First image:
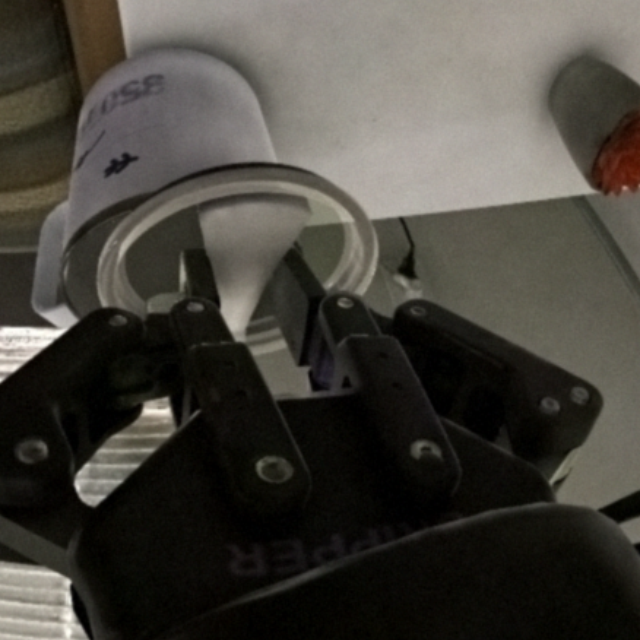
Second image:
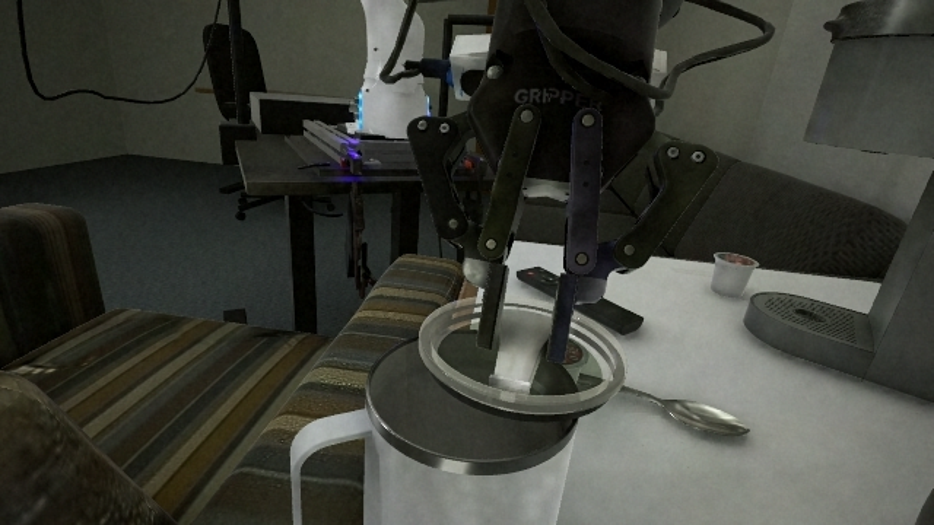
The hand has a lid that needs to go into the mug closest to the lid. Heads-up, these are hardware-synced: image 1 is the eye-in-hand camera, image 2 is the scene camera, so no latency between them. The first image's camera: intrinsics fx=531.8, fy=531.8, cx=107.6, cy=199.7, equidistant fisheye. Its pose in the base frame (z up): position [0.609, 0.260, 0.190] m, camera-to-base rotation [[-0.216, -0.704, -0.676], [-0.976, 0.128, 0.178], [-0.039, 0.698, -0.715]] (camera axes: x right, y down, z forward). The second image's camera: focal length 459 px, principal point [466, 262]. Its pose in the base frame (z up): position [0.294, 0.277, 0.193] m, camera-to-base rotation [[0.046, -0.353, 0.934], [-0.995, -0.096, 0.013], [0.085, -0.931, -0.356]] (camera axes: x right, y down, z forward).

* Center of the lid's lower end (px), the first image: [236, 261]
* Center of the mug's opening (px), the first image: [183, 289]
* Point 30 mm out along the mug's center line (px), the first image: [187, 364]
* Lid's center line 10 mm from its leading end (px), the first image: [240, 285]
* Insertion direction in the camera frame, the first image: [0.04, -0.70, 0.71]
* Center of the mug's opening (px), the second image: [474, 381]
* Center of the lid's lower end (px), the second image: [518, 359]
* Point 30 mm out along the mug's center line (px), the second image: [481, 317]
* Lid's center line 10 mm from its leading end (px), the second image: [521, 340]
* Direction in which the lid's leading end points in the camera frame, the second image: [-0.09, 0.93, 0.34]
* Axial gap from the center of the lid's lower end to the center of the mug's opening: 2.6 mm
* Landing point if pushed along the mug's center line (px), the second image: [517, 364]
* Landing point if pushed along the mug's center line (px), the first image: [235, 255]
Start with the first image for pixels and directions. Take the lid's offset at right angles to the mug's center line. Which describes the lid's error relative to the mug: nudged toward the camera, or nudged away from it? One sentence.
It's nudged toward the camera.
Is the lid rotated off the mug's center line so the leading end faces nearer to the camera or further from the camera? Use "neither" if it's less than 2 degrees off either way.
neither
